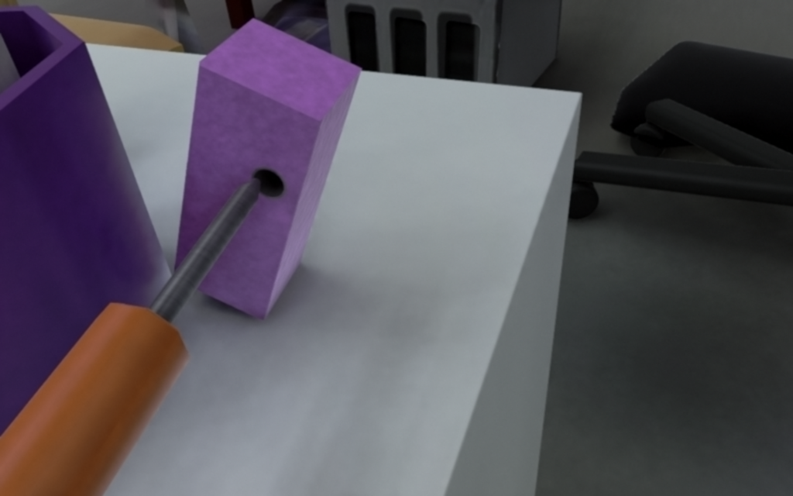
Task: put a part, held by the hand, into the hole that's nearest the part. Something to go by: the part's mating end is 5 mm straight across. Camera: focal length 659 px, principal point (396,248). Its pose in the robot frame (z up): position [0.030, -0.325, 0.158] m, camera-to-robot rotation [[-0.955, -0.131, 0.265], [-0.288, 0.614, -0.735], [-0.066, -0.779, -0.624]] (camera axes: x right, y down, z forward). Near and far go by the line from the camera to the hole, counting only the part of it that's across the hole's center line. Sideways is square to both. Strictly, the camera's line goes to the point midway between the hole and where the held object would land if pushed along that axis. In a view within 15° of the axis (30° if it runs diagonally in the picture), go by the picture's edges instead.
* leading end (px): (257,180)
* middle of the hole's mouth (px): (268,183)
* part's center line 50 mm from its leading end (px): (131,355)
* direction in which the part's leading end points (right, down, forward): [0.27, -0.66, 0.70]
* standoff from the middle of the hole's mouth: 3.7 mm
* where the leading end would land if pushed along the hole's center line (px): (264,171)
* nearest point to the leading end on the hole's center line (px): (261,192)
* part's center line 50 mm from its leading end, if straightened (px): (122,344)
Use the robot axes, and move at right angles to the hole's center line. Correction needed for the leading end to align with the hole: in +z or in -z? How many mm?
-z, 3.0 mm
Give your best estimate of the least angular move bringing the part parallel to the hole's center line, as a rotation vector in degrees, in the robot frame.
[3, 0, -1]
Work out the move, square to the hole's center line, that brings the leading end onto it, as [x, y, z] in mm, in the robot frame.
[-0.4, 0.0, -3.0]
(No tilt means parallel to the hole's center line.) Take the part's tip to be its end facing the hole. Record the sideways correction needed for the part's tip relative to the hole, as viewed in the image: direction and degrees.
Right, 3°
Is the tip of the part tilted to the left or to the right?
The tip is tilted to the left.
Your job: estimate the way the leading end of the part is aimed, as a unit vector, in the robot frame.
[0.01, -1.00, 0.05]
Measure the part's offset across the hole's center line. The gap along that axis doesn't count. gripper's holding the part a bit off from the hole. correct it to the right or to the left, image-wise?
to the right
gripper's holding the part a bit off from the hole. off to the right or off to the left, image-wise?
to the left
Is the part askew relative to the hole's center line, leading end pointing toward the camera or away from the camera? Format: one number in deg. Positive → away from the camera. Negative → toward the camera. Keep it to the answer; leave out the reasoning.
-2
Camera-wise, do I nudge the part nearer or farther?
farther
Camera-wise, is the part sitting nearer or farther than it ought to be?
nearer
